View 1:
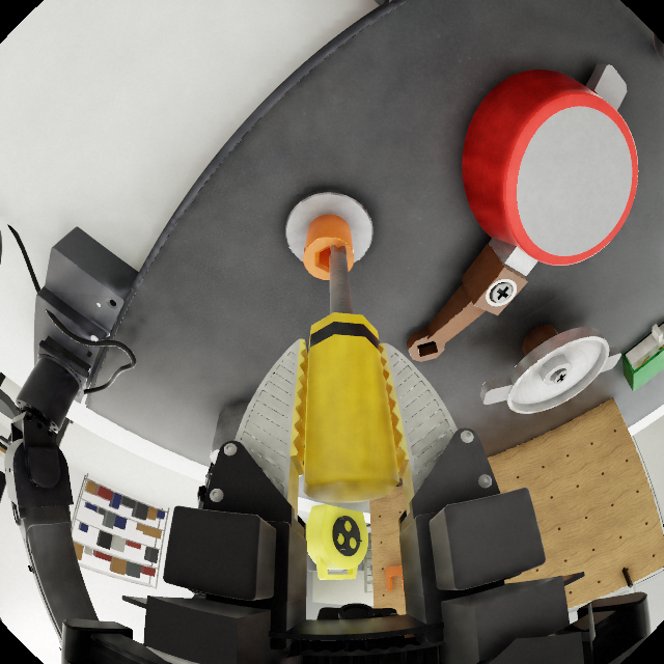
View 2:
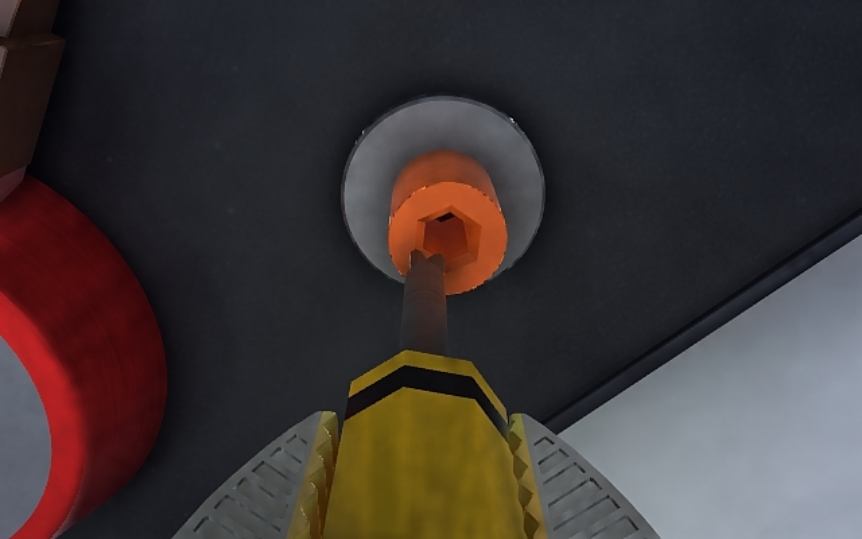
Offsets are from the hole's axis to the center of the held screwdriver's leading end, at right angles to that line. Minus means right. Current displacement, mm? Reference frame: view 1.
-4.9 mm
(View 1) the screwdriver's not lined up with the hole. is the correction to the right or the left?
to the left
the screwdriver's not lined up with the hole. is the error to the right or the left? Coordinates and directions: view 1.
to the right
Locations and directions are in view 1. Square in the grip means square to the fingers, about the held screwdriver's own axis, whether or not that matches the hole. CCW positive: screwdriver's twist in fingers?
-11°
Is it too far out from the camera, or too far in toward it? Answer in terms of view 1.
Too far in toward the camera, 6.1 mm.
